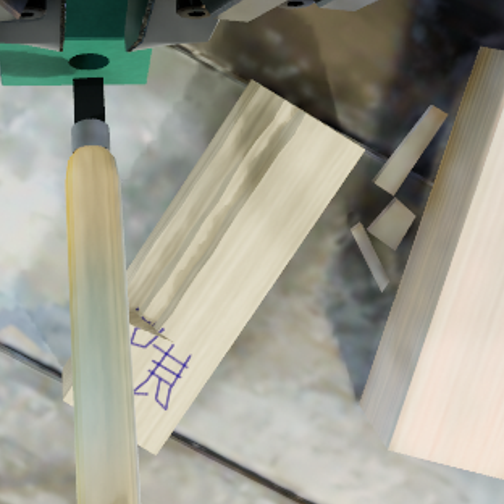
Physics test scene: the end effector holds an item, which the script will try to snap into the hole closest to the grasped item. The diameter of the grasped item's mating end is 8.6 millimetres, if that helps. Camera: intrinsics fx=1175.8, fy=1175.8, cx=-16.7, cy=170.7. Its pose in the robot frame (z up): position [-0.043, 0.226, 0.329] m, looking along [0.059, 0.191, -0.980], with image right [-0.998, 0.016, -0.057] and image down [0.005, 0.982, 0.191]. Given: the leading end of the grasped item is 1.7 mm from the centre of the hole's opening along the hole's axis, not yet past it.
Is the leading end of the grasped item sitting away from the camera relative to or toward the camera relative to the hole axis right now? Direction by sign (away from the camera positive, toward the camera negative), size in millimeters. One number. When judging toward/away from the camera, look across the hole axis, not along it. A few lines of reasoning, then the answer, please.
Leading end at (87, 76), hole at (88, 61)
Gap along the axis ≈ 1.7 mm
Pushed straight in, it lands at (87, 70)
Its miss has a component of 8.2 px away from the camera
Scale that way ≈ 1.77 px/mm
Offset = 8.2 / 1.77 = 4.6 mm
Final answer: 4.6

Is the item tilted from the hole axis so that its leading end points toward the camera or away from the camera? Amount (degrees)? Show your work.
If it were straight, the item would be seen about 67° from end-on
It's seen about 58° from end-on
Its tail end leans 67 - 58 = 9° toward the camera, so its leading end points away from the camera
Final answer: away, 9°

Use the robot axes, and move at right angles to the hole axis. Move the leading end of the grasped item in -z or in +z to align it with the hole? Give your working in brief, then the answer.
Move right ≈ 0.3 mm, along [-1.00, -0.02, 0.03]
Move away from the camera ≈ -4.7 mm, along [-0.03, 0.50, -0.87]
z: 0.3 × 0.03 + -4.7 × -0.87 = 4.1 mm
Final answer: +z

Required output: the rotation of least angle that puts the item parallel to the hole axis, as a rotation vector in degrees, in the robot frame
[-9, 1, -1]

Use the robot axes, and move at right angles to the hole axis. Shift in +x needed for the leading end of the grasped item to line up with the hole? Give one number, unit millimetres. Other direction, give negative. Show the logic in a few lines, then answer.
Move right ≈ 0.3 mm, along [-1.00, -0.02, 0.03]
Move away from the camera ≈ -4.7 mm, along [-0.03, 0.50, -0.87]
x: 0.3 × -1.0 + -4.7 × -0.03 = -0.2 mm
Final answer: -0.2

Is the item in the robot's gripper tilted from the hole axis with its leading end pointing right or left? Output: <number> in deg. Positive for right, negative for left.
-2

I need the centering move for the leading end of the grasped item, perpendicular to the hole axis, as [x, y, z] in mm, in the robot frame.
[-0.1, -2.3, 4.0]

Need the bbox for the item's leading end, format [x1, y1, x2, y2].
[72, 75, 103, 78]

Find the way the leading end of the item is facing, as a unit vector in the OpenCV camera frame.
[0.00, -0.88, 0.47]

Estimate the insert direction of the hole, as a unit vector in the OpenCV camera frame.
[0.01, -0.95, 0.32]

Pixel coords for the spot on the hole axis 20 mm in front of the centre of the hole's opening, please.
(90, 144)

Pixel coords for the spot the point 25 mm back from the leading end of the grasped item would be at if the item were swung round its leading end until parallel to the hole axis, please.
(89, 179)

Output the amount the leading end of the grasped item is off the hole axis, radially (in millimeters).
4.7 mm
